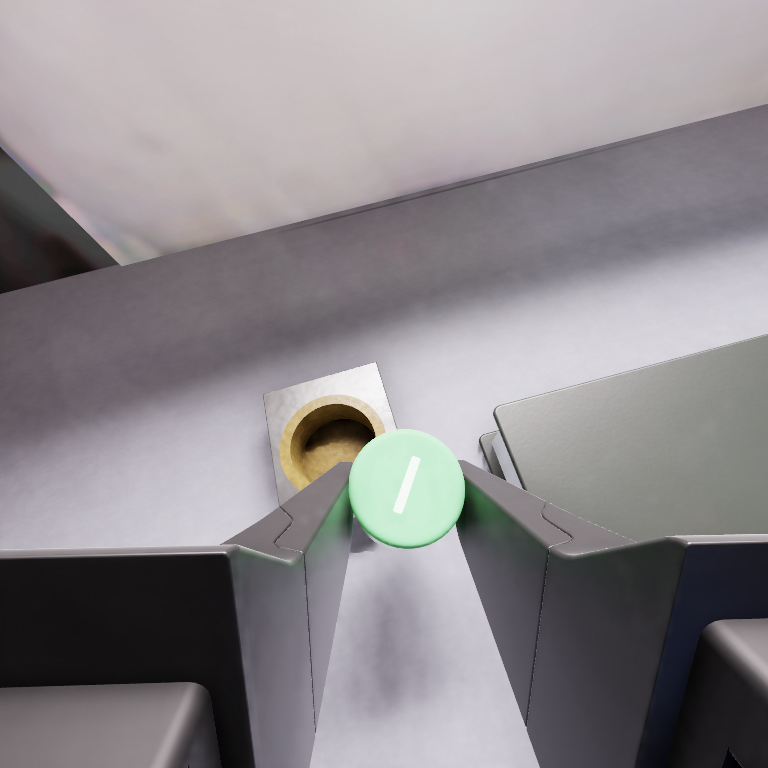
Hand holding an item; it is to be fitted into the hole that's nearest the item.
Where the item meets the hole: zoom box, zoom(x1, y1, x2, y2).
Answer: zoom(200, 358, 610, 768)
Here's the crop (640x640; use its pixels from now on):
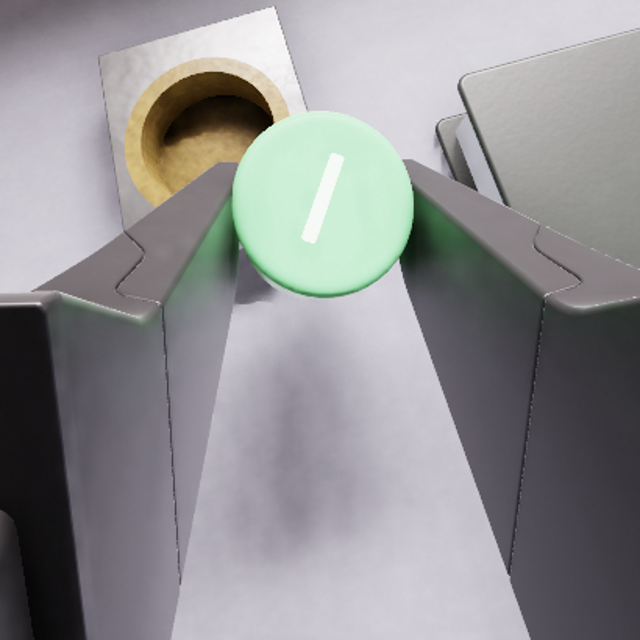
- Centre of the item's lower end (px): [312, 221]
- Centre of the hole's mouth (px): [207, 133]
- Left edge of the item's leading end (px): [240, 221]
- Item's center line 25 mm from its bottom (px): [321, 200]
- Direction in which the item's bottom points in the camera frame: [-0.02, 0.42, 0.91]
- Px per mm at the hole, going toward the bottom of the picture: 4.0
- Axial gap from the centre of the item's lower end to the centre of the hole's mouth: 15 mm
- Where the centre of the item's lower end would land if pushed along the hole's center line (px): [315, 232]

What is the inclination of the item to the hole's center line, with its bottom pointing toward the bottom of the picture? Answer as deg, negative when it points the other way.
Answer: -1

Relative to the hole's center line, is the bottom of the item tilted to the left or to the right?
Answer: Left

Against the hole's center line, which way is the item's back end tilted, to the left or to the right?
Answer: Right

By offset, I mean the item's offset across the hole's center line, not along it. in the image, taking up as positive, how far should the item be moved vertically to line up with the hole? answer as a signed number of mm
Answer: +23 mm
